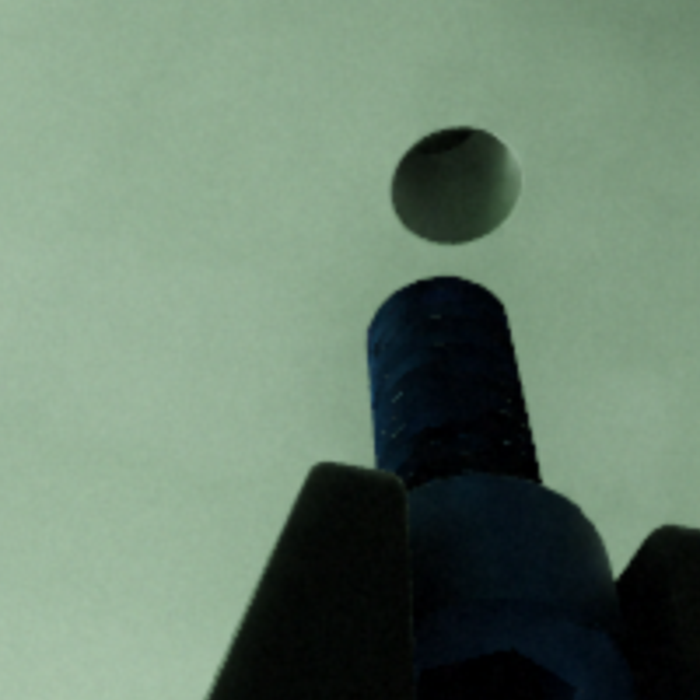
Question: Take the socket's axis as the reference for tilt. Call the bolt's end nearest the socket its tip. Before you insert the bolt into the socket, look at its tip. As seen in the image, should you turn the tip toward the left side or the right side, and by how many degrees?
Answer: The left side, 4 degrees
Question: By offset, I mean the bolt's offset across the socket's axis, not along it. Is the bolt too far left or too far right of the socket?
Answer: left
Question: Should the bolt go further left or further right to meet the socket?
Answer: right
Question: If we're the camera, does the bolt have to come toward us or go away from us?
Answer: away from us
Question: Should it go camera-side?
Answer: No.
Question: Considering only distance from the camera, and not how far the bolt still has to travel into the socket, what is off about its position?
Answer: It is too close to the camera
